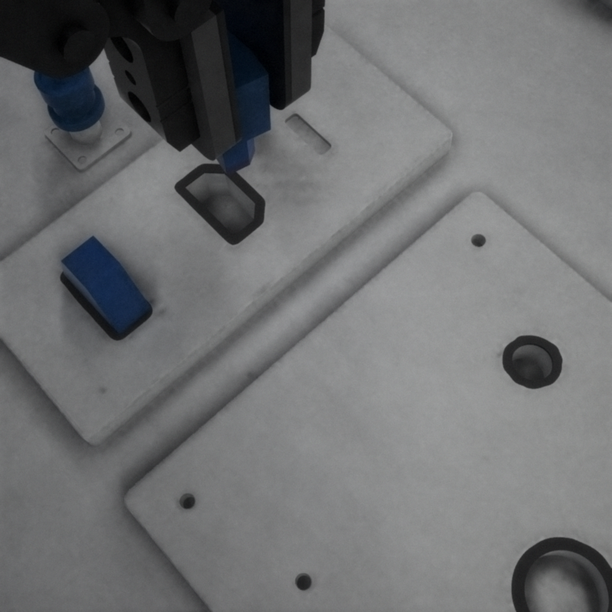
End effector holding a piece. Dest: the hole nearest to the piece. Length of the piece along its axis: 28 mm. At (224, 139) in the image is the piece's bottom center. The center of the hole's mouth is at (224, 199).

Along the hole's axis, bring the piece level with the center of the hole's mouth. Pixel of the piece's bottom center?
(240, 202)
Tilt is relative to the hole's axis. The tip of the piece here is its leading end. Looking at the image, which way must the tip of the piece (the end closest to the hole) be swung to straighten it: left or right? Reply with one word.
right
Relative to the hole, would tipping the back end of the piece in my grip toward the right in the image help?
No
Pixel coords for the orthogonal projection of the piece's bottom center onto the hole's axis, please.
(206, 135)
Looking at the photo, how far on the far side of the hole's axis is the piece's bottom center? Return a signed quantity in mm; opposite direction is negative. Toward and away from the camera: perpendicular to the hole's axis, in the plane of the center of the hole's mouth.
-2.1
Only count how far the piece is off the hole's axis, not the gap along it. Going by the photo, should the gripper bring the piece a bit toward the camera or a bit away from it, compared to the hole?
A bit away from the camera, 2.1 mm.
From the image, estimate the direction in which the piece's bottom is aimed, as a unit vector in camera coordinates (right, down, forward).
[0.01, 0.44, 0.90]
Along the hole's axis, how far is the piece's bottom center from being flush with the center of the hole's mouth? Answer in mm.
27.5 mm
